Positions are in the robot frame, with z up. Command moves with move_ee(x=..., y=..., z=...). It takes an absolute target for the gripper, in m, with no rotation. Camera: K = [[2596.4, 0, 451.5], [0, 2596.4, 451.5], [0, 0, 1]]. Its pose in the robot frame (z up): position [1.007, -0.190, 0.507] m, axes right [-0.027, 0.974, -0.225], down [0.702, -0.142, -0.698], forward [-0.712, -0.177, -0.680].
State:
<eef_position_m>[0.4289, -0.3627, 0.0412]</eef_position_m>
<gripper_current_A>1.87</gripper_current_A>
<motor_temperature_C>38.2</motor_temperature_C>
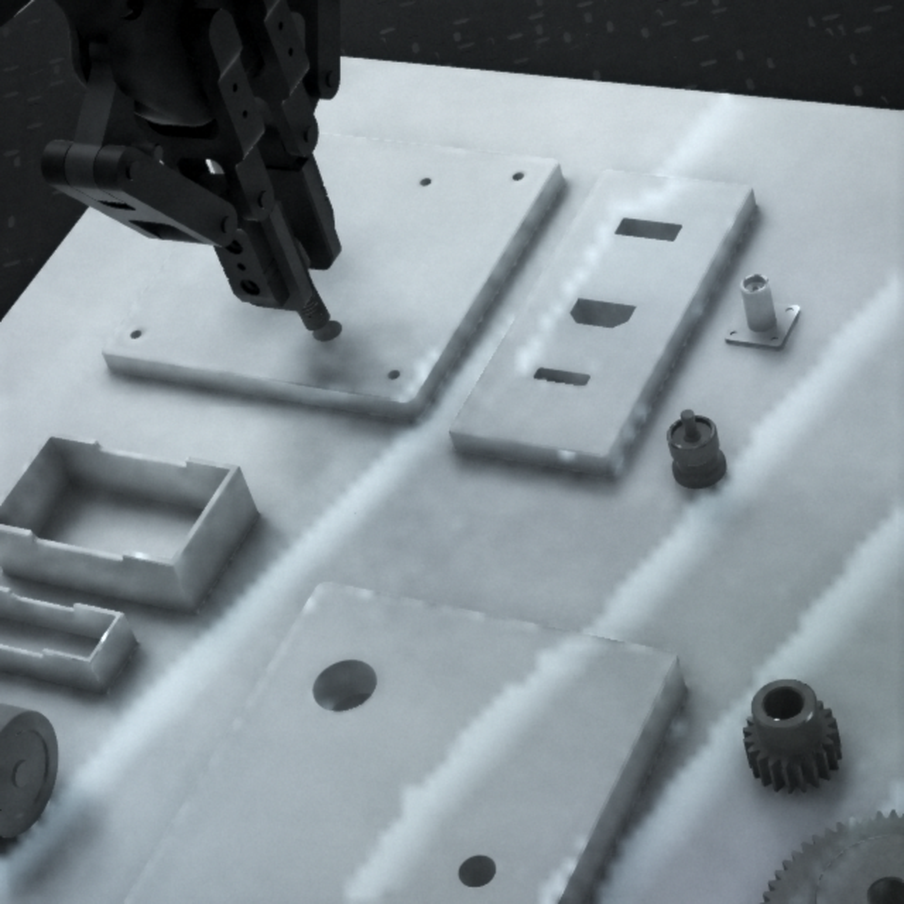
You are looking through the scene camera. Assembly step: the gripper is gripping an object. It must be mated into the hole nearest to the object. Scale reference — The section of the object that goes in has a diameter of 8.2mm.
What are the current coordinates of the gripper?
[0.4289, -0.3627, 0.0412]

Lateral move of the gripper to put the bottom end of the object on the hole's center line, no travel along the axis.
move_ee(x=0.4295, y=-0.3608, z=0.0412)

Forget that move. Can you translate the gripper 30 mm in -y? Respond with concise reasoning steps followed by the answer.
Now at [0.4289, -0.3627, 0.0412]
Move by [0.0000, -0.0300, 0.0000]
x: 0.4289 + 0.0000 = 0.4289
y: -0.3627 - 0.0300 = -0.3927
z: 0.0412 + 0.0000 = 0.0412
Final answer: move_ee(x=0.4289, y=-0.3927, z=0.0412)
